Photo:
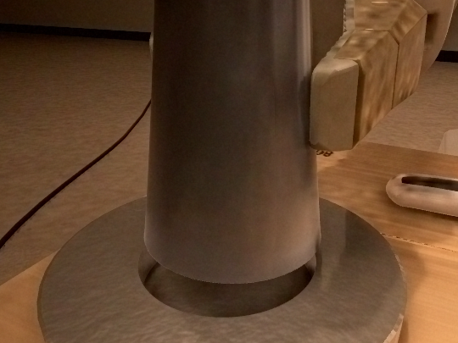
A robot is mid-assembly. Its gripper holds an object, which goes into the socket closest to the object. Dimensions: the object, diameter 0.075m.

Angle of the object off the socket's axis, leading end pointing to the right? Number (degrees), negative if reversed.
-1
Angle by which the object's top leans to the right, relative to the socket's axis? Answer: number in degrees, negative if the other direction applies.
1
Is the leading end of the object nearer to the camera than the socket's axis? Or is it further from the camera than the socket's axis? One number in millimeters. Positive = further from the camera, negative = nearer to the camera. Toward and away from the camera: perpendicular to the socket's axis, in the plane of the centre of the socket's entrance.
3.4
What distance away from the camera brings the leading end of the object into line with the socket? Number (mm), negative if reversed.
-3.4
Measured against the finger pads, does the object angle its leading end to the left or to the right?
right
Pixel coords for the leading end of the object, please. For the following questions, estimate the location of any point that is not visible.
(233, 230)
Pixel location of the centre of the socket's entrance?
(228, 254)
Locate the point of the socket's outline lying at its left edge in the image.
(139, 257)
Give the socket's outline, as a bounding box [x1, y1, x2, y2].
[138, 212, 316, 316]
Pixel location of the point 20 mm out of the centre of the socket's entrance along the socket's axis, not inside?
(227, 214)
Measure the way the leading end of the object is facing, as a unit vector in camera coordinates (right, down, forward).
[-0.04, 0.90, 0.44]
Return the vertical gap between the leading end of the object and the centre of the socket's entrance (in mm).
10.3 mm
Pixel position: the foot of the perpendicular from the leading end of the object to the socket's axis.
(227, 234)
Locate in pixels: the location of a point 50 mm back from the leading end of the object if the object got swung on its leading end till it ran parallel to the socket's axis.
(231, 116)
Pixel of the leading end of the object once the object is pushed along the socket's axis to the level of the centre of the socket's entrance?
(234, 250)
